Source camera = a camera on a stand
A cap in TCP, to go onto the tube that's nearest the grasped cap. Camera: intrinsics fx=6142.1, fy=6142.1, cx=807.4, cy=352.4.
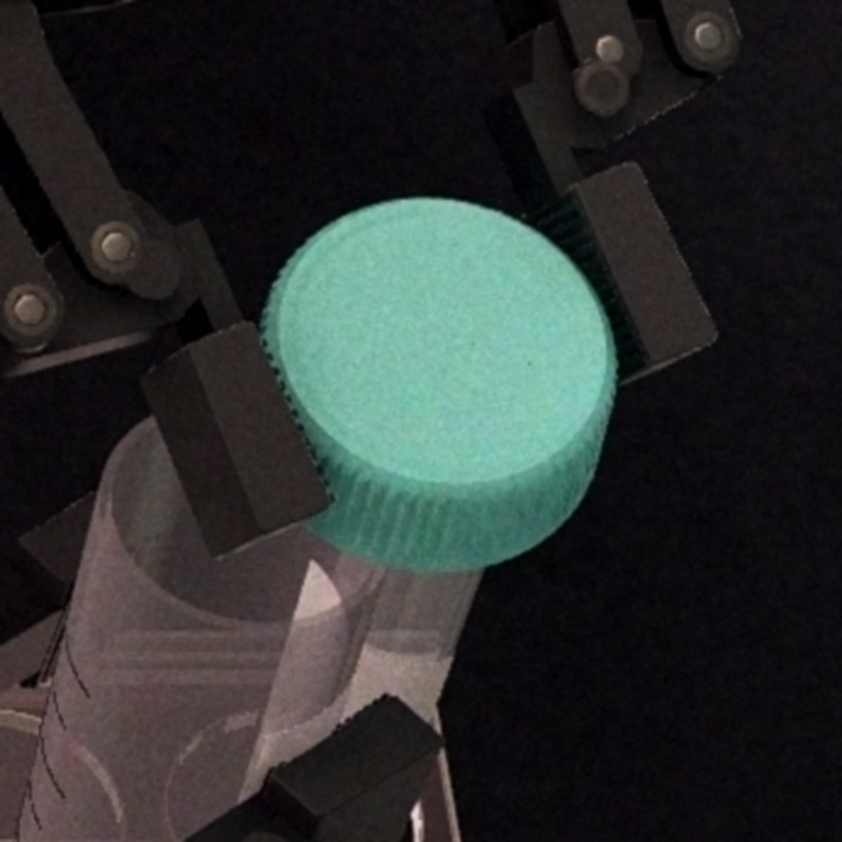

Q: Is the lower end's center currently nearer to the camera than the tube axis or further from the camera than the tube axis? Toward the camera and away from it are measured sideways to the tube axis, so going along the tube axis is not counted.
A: further
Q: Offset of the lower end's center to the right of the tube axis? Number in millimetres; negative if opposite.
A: 13.1
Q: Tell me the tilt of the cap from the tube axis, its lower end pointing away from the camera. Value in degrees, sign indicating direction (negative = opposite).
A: 9
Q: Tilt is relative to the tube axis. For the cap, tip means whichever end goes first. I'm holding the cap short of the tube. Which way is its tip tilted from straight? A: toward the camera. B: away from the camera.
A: B
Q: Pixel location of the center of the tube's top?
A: [248, 512]
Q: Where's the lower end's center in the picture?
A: [421, 416]
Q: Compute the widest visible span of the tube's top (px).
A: 302
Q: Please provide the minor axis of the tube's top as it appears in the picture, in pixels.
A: 231
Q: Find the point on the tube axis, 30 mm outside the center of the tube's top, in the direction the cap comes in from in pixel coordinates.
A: [305, 306]
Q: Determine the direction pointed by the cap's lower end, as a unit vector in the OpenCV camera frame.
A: [-0.20, 0.52, 0.83]
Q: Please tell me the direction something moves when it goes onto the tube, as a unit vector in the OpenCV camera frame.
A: [-0.24, 0.64, 0.73]
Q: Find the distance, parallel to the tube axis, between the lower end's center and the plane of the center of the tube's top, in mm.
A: 6.0 mm
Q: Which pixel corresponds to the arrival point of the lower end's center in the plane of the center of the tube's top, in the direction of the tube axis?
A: [409, 455]
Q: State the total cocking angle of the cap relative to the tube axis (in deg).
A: 9
